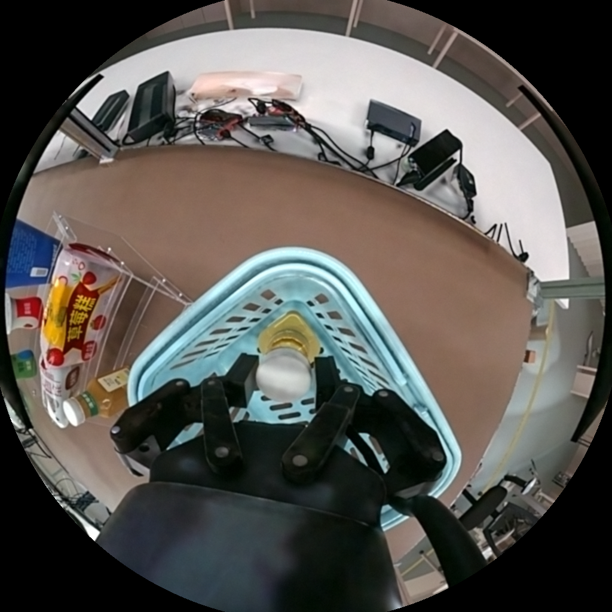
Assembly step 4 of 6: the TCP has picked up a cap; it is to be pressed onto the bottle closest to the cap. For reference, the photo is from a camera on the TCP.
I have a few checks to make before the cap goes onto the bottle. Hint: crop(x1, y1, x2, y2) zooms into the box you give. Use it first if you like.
crop(220, 310, 320, 410)
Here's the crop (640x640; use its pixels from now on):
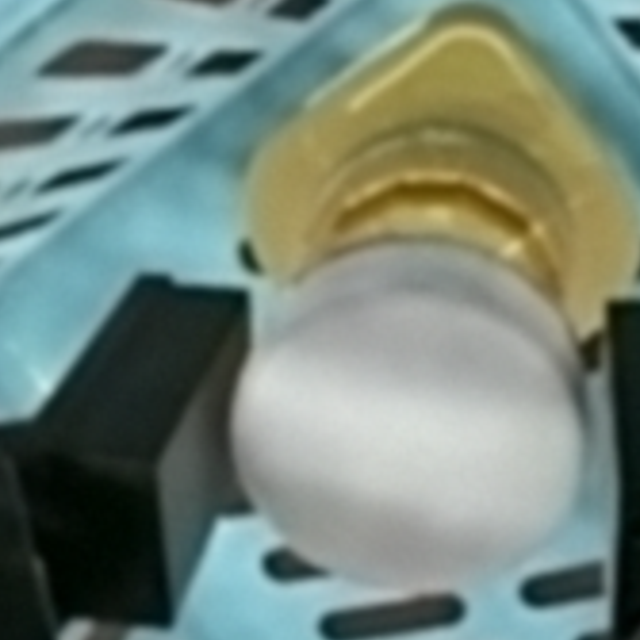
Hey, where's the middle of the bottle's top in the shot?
[428, 325]
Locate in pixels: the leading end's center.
[420, 384]
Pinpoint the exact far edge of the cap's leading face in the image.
[401, 522]
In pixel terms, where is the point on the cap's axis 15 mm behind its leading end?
[407, 445]
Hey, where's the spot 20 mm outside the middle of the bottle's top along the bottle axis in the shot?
[421, 372]
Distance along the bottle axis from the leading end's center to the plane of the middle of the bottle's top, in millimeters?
Hard to tell when looking along the axis: roughly 0 to 14 mm. A look from the side would settle it.
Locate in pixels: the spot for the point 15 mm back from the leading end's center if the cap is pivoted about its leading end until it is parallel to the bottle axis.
[414, 425]
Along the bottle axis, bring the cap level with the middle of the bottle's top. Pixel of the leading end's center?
[422, 369]
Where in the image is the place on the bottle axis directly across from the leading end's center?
[426, 339]
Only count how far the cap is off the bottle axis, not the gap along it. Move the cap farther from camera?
No
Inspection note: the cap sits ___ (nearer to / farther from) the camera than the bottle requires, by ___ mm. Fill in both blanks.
Farther from, 5.6 mm
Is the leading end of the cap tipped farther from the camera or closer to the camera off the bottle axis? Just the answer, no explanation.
closer
